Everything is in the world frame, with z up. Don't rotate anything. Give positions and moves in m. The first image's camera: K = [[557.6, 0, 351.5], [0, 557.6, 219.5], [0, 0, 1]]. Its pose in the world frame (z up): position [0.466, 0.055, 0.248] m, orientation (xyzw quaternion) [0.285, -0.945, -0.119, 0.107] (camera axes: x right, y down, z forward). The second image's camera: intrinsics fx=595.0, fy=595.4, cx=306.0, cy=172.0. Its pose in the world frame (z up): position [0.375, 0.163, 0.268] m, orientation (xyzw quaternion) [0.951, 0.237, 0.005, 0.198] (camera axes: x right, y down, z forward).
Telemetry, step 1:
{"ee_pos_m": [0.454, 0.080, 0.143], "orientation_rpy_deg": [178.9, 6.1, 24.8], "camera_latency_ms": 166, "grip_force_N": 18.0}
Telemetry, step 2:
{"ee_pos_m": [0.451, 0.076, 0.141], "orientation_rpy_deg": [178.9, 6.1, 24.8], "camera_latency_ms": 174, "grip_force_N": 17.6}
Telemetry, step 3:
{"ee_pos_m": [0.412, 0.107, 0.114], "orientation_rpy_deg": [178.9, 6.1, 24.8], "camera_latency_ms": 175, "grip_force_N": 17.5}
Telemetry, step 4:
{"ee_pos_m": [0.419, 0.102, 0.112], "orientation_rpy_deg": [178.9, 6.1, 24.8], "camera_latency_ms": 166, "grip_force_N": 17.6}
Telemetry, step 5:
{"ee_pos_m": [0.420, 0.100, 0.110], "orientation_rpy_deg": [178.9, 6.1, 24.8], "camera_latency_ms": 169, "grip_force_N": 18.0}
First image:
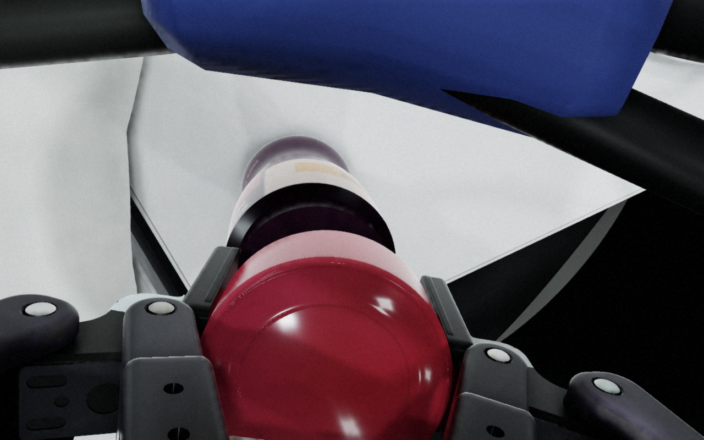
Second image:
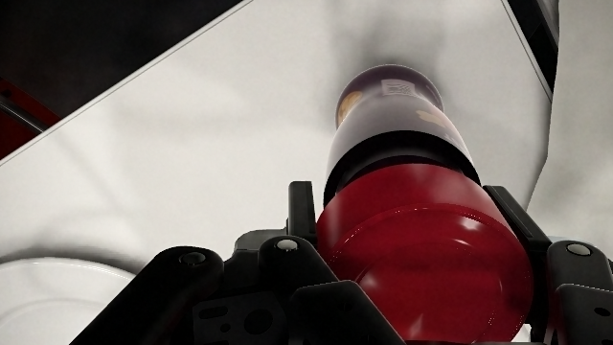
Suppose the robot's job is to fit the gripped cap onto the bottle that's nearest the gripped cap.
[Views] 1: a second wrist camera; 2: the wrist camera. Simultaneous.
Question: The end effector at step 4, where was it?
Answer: [0.419, 0.102, 0.112]
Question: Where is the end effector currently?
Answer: [0.420, 0.100, 0.110]
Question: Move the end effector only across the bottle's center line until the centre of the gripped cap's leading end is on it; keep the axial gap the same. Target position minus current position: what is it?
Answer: [0.003, -0.002, 0.000]
